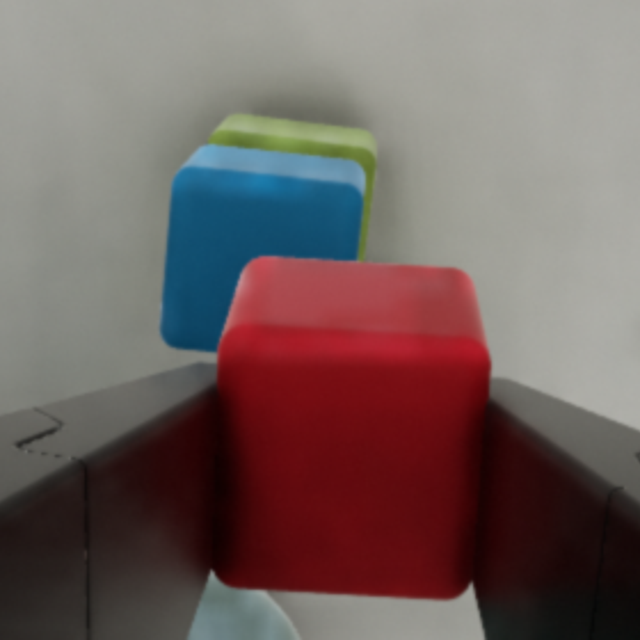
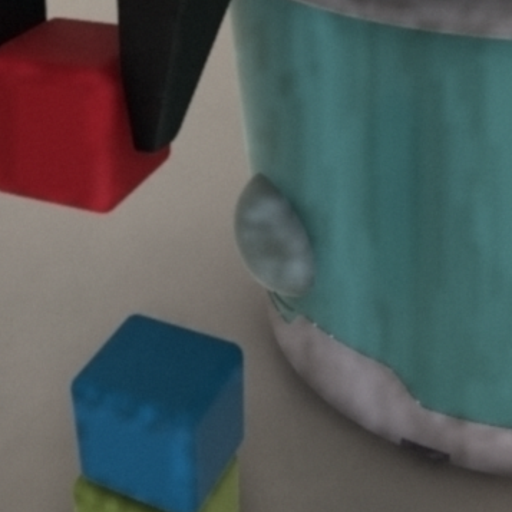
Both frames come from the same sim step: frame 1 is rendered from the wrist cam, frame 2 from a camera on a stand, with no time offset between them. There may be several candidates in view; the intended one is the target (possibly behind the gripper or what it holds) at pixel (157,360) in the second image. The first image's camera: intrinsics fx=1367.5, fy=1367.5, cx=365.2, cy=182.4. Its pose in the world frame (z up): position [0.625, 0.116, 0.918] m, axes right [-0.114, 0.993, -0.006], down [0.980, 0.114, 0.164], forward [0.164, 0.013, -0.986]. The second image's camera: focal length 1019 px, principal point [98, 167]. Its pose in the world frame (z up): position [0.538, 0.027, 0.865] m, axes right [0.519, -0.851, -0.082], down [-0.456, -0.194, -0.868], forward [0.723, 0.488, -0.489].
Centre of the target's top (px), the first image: [259, 270]
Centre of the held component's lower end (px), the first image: [352, 370]
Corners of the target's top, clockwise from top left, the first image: [174, 171], [361, 192], [341, 367], [158, 347]
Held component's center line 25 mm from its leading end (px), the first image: [347, 471]
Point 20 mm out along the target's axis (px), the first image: [245, 307]
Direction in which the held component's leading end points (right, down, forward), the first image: [0.01, -0.24, 0.97]
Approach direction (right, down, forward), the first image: [0.01, -0.16, 0.99]
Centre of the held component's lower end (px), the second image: [83, 177]
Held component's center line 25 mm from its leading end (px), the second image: [75, 46]
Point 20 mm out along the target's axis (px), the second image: [151, 275]
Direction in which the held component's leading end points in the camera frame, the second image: [0.05, 0.90, 0.43]
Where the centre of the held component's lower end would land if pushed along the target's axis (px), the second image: [99, 337]
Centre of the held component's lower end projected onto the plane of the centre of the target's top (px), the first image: [357, 289]
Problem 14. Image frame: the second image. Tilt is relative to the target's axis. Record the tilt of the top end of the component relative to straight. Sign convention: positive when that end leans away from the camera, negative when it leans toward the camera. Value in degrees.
4°
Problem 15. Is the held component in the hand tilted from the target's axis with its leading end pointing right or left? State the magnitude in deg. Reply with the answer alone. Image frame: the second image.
Left, 2°
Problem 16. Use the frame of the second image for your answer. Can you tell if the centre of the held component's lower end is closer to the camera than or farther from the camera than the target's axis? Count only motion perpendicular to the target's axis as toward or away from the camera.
Farther
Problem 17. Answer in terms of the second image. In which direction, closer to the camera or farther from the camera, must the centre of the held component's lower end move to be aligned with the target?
Closer
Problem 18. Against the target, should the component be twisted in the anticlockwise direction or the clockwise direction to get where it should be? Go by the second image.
clockwise
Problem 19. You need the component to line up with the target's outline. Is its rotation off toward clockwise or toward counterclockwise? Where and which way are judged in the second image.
It's off toward counterclockwise.
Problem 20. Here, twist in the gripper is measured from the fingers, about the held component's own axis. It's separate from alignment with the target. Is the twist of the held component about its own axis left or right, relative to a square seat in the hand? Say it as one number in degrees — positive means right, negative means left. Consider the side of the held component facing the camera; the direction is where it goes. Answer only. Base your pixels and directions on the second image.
0
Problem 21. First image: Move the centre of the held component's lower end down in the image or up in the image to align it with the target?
Up
